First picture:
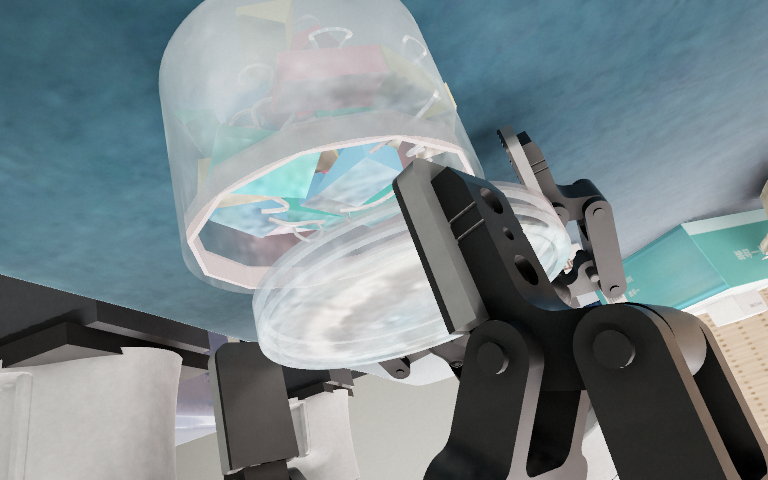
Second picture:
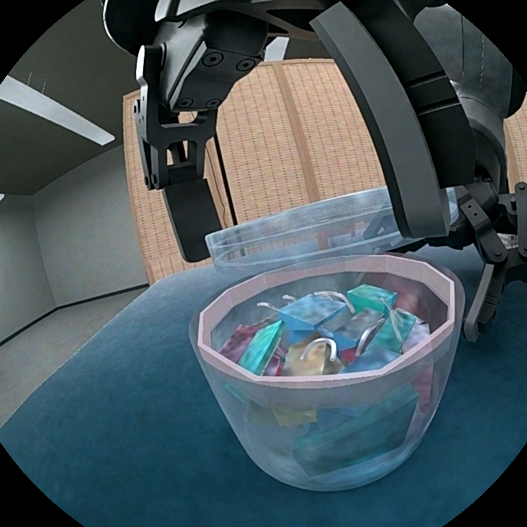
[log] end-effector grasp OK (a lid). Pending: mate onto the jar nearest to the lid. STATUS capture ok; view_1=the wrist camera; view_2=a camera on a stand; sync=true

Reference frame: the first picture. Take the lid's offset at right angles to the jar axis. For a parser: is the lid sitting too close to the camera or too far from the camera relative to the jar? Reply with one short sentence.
It is too far from the camera.
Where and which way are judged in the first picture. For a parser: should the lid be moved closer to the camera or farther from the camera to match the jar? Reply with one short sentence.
It should be moved closer to the camera.
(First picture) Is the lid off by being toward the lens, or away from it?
Away from the lens, 11.4 mm.
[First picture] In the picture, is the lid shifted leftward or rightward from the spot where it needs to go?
It's shifted rightward.
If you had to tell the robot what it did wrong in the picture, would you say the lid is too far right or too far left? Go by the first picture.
I'd say it's too far right.
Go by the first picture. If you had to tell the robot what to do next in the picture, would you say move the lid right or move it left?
I'd say move it left.
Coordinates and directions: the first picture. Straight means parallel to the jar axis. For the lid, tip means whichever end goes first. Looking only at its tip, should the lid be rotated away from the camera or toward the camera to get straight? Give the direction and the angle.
Toward the camera, 4°
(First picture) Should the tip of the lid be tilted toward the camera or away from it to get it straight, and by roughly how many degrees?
Toward the camera, 4°
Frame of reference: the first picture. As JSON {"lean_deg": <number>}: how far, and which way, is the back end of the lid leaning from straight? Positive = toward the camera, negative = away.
{"lean_deg": 4}
